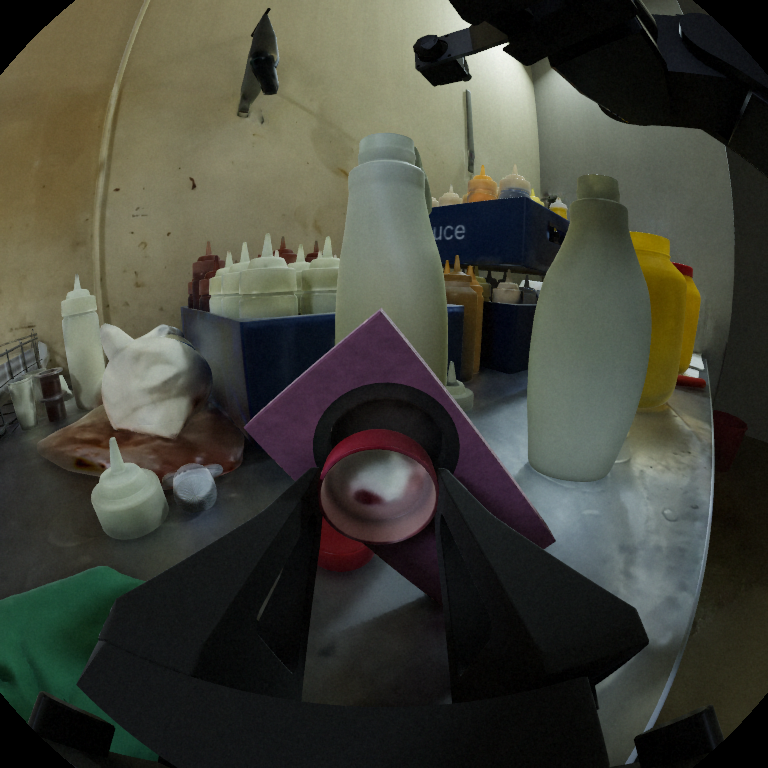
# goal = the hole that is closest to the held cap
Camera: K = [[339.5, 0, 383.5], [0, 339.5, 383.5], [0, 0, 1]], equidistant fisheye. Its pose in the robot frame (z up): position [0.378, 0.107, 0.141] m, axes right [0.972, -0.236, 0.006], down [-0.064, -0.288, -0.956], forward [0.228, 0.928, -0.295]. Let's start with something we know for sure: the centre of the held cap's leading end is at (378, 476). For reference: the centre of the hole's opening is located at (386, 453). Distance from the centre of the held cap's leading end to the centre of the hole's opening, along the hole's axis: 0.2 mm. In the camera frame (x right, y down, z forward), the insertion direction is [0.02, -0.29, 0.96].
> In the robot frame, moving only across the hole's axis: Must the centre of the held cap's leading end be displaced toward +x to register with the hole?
Yes
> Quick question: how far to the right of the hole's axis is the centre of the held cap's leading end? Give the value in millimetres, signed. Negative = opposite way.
-2
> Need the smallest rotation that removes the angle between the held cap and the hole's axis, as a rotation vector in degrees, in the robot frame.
[1, 0, -1]
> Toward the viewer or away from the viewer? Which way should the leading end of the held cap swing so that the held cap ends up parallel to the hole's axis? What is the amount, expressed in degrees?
1° toward
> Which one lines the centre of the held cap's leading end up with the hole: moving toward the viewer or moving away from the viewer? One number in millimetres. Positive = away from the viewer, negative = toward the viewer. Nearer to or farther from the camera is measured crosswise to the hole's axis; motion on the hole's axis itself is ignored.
-9
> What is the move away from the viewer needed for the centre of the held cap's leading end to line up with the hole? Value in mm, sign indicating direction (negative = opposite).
-9
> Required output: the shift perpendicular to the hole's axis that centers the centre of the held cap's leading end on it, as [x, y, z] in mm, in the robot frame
[2.3, -0.6, 9.0]
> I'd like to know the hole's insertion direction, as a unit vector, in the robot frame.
[0.26, 0.97, 0.00]
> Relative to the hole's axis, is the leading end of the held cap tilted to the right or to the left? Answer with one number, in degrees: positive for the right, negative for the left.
-1
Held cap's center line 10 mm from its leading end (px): (378, 492)
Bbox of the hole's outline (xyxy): [326, 397, 445, 501]
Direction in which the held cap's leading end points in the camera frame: [0.00, -0.28, 0.96]
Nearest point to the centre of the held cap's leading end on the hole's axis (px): (385, 454)
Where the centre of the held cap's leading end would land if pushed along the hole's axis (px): (378, 476)
